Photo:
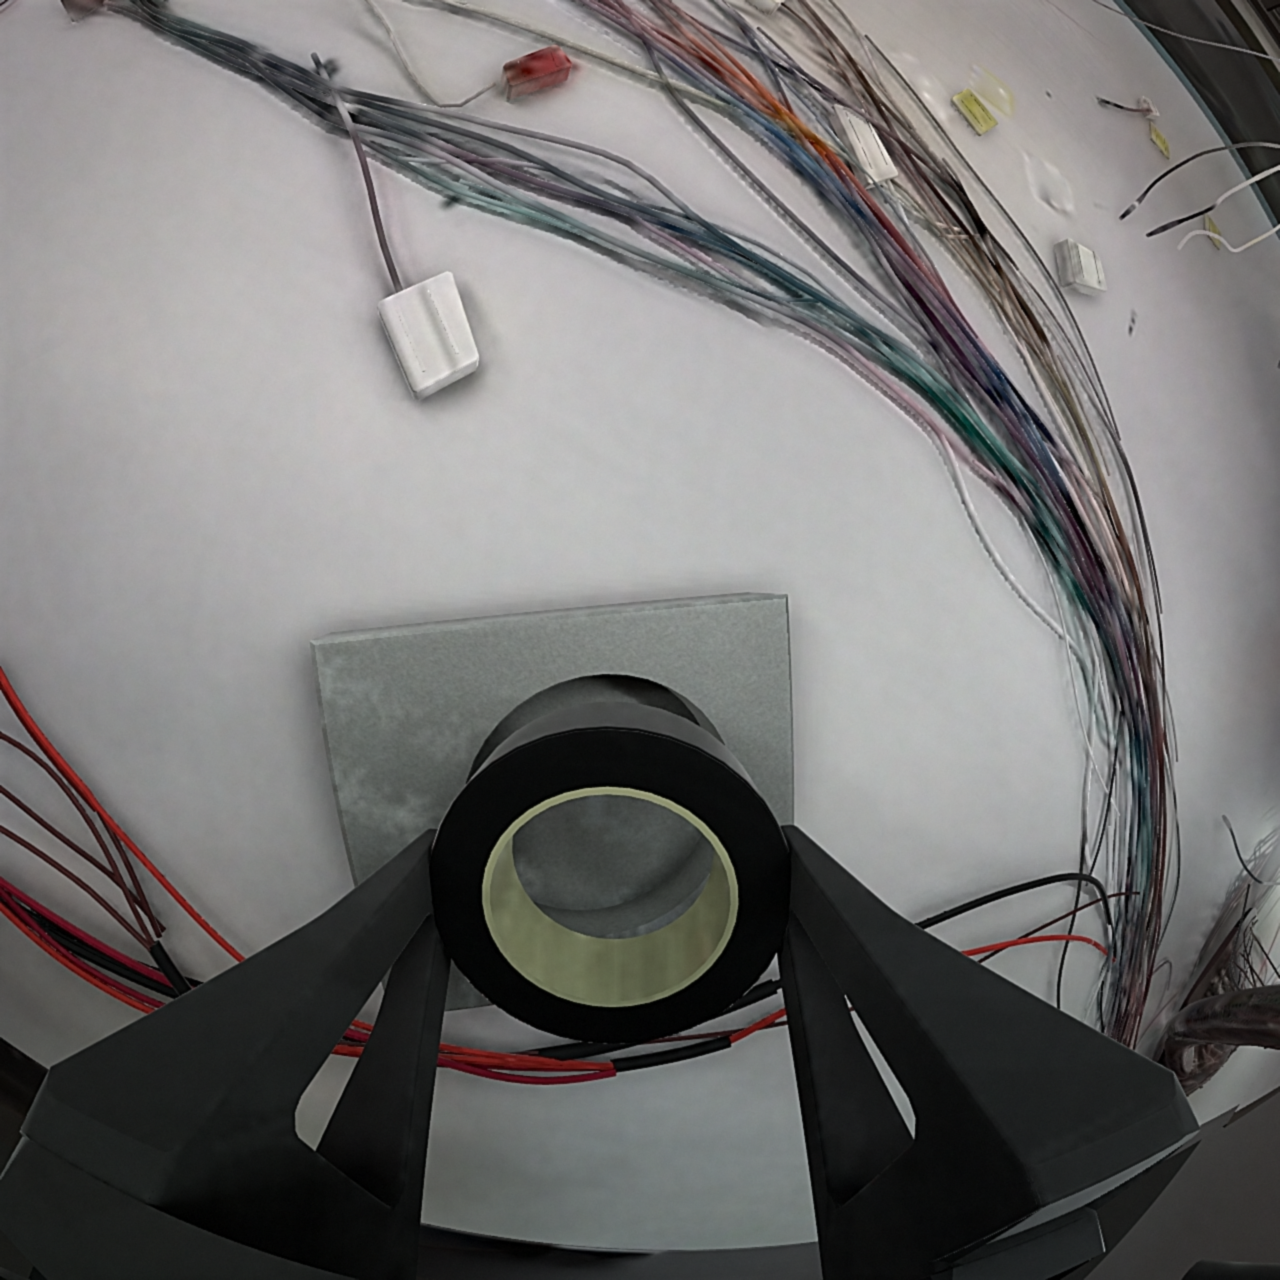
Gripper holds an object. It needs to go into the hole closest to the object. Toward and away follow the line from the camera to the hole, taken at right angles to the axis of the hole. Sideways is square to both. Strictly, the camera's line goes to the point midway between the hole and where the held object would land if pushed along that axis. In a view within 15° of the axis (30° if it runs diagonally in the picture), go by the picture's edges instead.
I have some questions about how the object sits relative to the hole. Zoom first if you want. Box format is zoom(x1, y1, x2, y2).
zoom(300, 520, 880, 1100)
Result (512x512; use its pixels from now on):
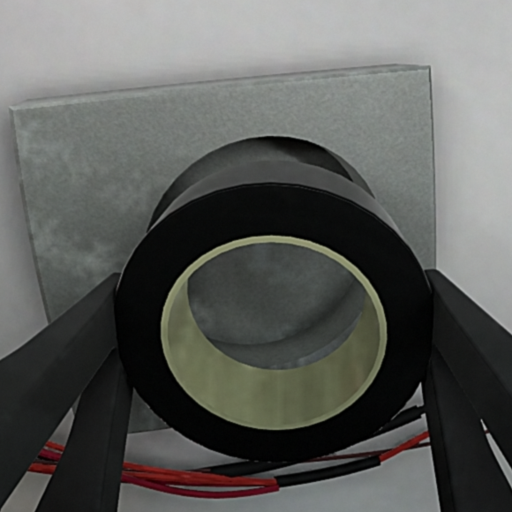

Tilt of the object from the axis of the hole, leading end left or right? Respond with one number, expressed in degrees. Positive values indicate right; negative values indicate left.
13.0

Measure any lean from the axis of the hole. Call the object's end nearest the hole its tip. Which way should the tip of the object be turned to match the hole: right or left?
Left

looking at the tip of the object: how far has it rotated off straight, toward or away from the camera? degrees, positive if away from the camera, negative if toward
+8.2°

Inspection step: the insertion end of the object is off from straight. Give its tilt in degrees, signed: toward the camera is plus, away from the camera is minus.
-8.2°

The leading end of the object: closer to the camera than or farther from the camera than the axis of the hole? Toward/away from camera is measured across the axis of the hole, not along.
Closer

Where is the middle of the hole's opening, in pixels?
[269, 259]

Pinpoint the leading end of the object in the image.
[276, 294]

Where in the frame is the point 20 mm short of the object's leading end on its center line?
[273, 339]

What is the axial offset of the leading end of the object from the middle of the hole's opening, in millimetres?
20.7 mm

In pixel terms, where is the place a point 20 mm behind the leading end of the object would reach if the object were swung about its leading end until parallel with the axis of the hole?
[303, 338]

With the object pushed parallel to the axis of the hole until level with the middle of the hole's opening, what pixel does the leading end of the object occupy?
[255, 260]
